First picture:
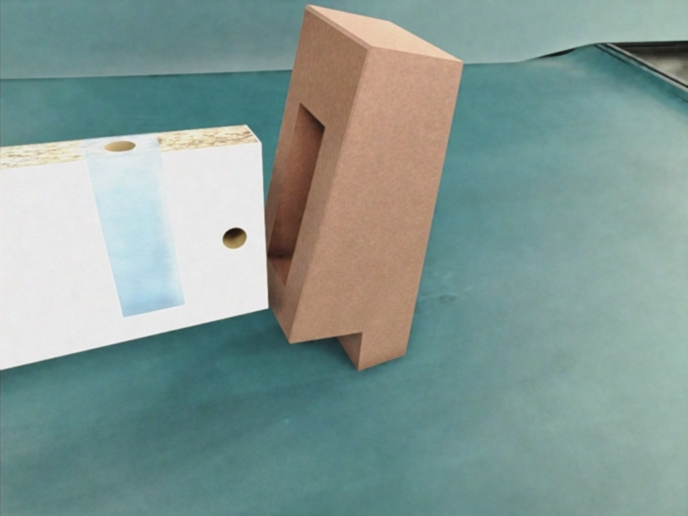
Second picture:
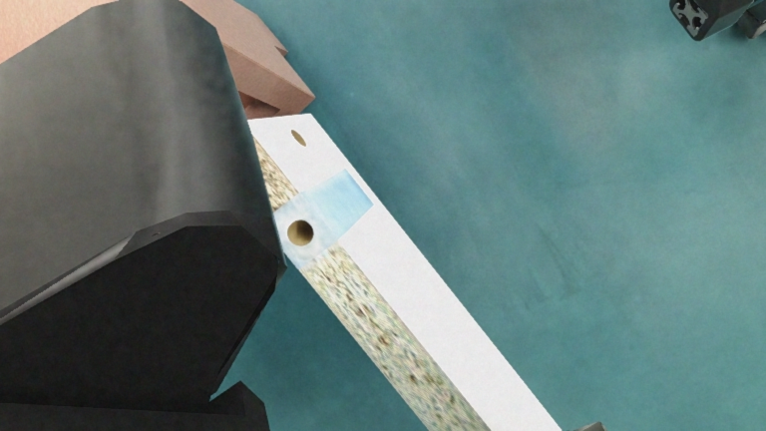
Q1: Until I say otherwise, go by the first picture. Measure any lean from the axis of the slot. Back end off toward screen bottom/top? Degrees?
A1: Toward screen bottom, 8°
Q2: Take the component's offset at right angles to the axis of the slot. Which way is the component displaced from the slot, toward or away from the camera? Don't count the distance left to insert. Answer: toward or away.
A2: toward
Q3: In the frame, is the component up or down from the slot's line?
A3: It's down from the line in the frame.
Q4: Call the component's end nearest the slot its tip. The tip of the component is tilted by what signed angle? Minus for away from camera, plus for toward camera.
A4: +8°
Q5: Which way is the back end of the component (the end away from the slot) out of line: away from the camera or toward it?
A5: Away from the camera
